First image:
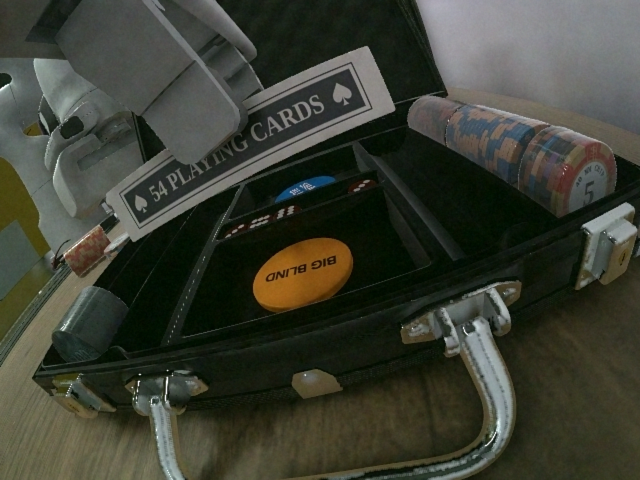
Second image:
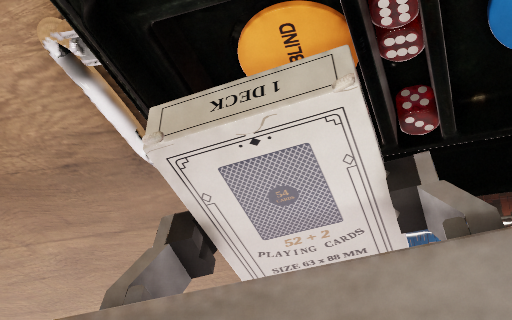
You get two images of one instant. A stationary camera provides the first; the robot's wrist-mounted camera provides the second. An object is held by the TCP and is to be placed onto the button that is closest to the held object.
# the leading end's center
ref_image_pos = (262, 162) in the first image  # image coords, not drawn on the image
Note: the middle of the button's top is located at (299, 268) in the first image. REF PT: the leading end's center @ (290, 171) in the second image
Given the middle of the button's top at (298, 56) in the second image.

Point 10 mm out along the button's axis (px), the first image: (291, 251)
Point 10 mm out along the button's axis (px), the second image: (297, 74)
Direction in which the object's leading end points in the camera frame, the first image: [0.42, 0.83, 0.37]
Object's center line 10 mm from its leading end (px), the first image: (250, 138)
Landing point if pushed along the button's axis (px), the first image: (311, 269)
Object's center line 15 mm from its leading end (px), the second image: (293, 204)

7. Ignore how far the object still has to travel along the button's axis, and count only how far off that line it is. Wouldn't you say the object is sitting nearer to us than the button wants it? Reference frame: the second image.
No

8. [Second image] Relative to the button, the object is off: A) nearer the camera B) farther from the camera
B

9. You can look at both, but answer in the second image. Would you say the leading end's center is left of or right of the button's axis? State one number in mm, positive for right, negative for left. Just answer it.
-2
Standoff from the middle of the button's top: 52 mm

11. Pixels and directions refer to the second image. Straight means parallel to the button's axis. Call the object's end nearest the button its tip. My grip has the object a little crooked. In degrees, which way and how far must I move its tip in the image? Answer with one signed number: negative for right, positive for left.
-5°

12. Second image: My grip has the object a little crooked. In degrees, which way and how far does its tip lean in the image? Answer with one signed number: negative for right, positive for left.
5°
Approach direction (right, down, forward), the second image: [0.07, -0.80, 0.60]
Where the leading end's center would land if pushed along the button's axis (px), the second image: (293, 68)
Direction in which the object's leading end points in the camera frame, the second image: [-0.02, -0.72, 0.69]

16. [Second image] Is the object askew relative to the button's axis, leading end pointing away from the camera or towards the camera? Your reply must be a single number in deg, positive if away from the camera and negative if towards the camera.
7

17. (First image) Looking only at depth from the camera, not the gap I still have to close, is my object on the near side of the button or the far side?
It's on the near side.

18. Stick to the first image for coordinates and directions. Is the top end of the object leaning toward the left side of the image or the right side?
Left side

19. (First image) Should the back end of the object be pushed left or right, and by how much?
Right, 3°
